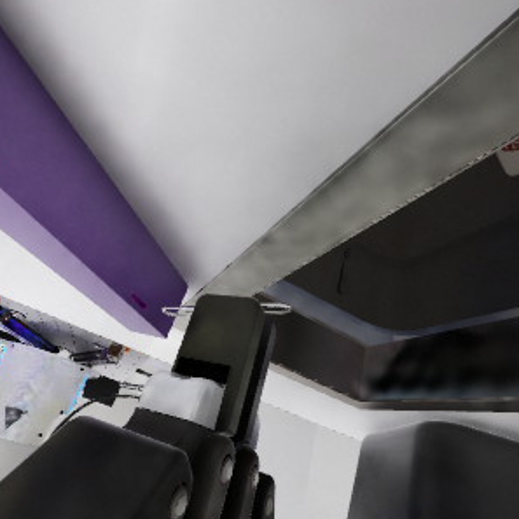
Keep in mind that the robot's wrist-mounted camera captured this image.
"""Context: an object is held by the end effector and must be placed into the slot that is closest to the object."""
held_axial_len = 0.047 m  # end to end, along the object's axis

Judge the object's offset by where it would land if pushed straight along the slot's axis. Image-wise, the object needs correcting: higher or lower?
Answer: Higher
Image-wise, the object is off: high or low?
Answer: Low
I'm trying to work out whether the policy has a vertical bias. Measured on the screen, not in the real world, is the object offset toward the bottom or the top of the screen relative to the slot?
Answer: Bottom
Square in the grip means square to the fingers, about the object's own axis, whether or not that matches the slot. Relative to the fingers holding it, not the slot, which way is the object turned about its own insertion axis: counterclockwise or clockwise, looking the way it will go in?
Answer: Counterclockwise
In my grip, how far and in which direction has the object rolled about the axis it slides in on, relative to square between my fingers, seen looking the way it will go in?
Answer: 10° counterclockwise
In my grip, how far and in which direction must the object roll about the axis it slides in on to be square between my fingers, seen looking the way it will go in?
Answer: 10° clockwise
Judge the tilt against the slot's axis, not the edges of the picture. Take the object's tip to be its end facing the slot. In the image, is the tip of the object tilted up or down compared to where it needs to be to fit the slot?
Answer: down
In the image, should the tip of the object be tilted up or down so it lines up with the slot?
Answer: up
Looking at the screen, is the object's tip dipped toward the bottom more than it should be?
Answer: Yes
